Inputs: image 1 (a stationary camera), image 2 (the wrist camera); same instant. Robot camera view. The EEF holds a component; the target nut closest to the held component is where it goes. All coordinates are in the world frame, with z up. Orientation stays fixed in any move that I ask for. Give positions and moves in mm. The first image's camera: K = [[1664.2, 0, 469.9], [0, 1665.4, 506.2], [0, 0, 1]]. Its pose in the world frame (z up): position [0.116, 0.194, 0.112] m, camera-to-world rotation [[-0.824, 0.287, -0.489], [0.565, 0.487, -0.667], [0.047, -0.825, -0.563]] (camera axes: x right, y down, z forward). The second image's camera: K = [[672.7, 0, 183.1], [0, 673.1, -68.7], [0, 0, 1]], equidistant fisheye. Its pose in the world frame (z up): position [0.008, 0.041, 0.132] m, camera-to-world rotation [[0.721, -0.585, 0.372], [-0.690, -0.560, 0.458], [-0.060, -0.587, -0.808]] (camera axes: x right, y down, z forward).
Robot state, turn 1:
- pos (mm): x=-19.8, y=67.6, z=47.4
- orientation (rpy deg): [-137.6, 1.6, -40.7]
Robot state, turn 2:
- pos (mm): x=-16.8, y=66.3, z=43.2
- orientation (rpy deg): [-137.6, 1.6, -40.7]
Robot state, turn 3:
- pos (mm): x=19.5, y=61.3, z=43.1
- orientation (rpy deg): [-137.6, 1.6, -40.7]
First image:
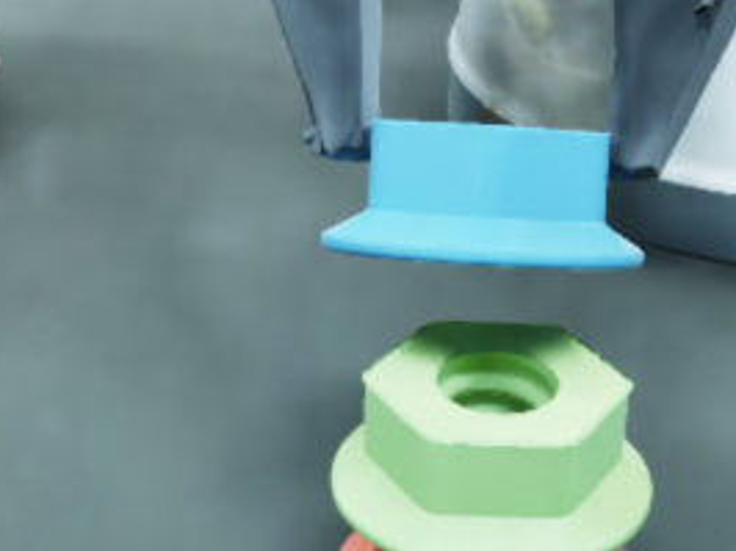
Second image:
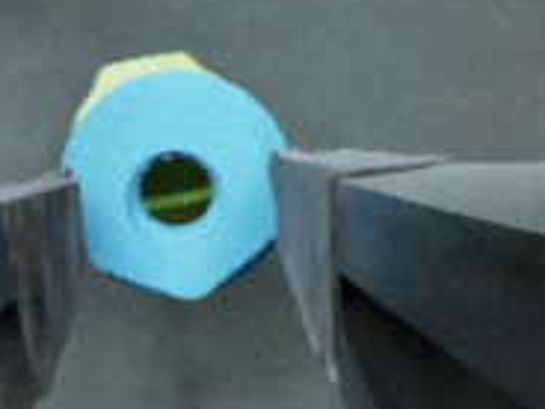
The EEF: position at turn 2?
x=-16.8, y=66.3, z=43.2

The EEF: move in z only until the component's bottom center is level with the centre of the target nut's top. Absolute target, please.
x=19.5, y=61.3, z=35.6
